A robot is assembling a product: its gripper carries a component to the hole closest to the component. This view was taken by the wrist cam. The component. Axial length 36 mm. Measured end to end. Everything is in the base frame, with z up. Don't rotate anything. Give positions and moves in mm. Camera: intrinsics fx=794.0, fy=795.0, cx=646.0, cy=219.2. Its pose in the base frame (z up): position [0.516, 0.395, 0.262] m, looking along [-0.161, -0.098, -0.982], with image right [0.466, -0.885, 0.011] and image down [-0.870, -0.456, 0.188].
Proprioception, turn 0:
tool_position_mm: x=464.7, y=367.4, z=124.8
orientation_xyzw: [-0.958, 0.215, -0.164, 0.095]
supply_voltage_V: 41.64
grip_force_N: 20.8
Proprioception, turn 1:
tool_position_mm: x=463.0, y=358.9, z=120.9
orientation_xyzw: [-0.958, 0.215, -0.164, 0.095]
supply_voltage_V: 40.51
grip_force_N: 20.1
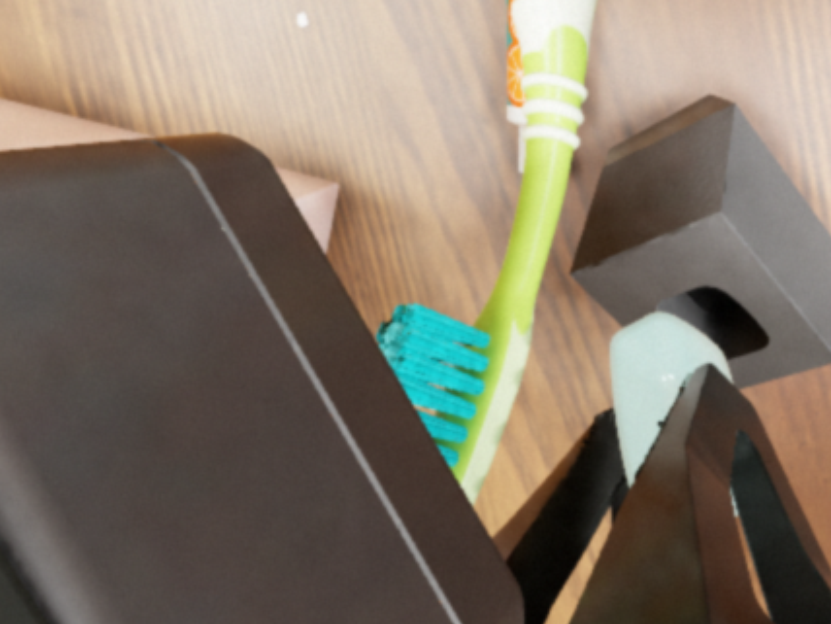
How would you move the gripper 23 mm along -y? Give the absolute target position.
x=463.0, y=335.9, z=120.9
